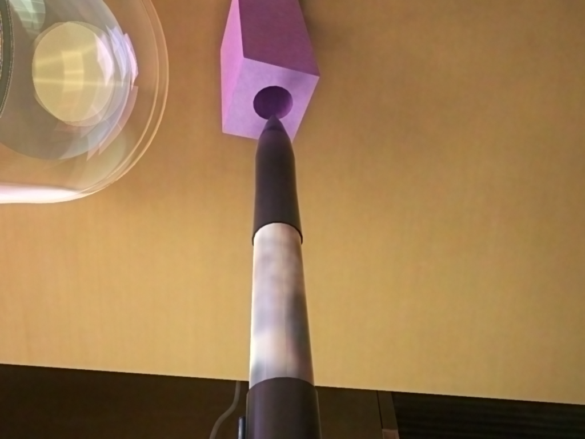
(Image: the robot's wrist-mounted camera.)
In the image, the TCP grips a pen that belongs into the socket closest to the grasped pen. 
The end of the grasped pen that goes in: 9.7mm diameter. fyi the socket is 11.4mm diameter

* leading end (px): (273, 116)
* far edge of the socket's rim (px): (275, 120)

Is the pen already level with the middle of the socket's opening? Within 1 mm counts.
no
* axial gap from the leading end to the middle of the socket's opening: 6 mm
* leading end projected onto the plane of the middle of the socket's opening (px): (271, 104)

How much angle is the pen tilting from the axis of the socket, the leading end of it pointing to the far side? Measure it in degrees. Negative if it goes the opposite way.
+9

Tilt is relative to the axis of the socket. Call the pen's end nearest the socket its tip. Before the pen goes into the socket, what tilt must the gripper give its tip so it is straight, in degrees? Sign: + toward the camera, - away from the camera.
+9°

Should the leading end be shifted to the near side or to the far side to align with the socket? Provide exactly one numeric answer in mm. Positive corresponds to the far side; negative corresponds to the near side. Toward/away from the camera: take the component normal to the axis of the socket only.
0

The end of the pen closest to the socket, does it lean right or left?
It leans right.

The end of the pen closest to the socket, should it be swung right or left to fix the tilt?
It should be swung left.

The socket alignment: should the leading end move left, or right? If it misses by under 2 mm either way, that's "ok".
ok

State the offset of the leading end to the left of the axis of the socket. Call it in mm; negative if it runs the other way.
0
